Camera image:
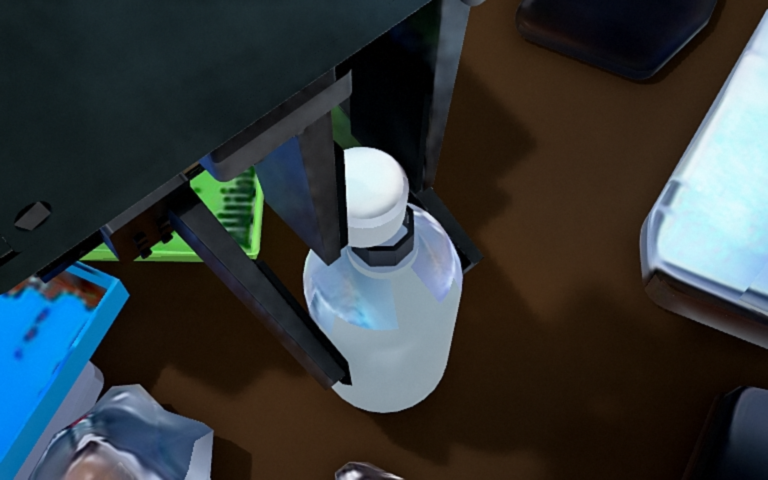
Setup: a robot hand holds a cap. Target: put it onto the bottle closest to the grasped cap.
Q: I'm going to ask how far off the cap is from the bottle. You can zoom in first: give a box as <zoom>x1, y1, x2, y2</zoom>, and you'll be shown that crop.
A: <zoom>250, 100, 450, 300</zoom>
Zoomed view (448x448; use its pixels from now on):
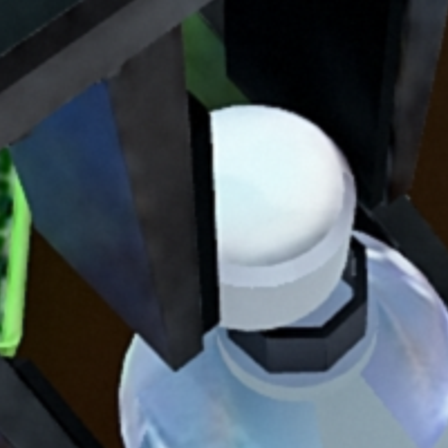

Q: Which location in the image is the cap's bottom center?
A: (249, 240)

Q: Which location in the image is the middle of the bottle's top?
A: (296, 274)

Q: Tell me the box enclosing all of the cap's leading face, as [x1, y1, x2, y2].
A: [151, 155, 347, 330]

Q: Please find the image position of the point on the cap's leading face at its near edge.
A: (251, 330)

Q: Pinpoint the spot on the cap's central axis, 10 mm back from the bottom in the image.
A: (252, 198)

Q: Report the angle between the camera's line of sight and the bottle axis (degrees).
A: 27

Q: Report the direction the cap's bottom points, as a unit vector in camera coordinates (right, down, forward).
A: [-0.05, 0.41, 0.91]

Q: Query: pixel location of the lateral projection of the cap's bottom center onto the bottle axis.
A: (296, 263)

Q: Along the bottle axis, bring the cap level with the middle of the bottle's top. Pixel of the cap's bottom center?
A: (250, 251)

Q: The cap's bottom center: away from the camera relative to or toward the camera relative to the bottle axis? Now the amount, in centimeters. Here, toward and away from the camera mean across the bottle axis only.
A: 0.30 cm away

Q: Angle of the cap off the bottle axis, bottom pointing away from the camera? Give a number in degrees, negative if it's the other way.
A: +2

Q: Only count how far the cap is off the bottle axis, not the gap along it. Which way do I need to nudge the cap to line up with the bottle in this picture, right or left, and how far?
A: Right, 5.1 mm

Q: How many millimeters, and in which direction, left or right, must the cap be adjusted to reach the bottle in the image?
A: 5.1 mm, right

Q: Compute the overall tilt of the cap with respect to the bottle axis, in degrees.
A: 3
